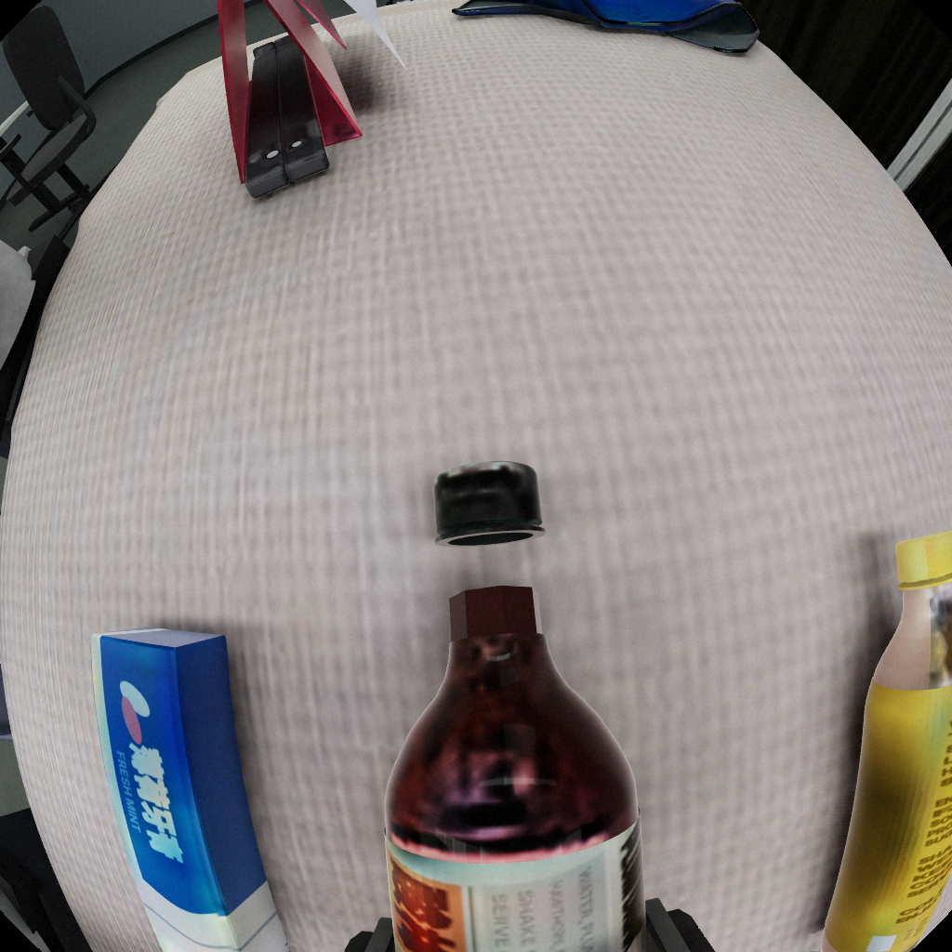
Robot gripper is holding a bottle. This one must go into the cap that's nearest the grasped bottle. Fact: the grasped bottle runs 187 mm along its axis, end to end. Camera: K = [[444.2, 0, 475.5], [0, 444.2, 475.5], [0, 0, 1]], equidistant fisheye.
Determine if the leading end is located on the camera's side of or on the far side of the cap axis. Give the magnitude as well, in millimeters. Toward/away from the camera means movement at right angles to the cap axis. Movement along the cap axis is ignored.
Hard to tell from this view: probably between 2 mm to the camera's side and 8 mm to the far side. A closer look or another angle would help.

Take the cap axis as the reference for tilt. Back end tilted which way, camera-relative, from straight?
Toward the camera.

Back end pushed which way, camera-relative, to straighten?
Away from the camera.

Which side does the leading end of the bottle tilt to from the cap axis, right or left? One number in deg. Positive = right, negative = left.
0
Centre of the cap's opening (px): (490, 539)
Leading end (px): (494, 596)
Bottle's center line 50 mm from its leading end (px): (509, 783)
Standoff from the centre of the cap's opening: 15 mm
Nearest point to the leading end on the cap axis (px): (496, 596)
